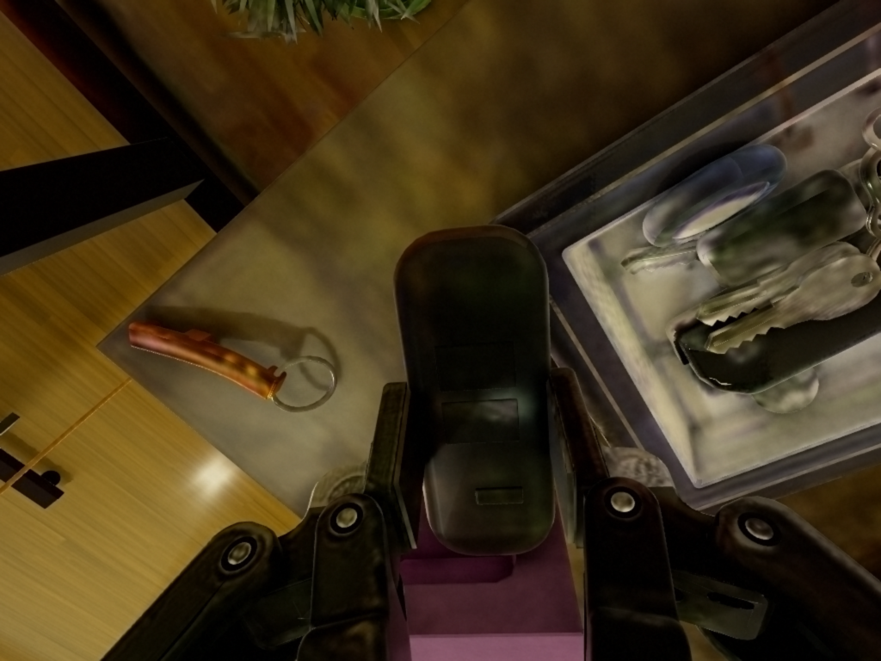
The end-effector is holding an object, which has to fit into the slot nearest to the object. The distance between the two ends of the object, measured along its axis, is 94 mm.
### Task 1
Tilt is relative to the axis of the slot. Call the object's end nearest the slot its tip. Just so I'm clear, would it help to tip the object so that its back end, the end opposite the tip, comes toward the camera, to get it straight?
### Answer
Yes
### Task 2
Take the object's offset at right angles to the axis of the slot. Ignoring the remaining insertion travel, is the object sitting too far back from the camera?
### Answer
No.
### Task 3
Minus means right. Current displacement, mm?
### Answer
-14.5 mm
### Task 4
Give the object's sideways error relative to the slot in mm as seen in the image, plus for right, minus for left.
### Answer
+14.5 mm
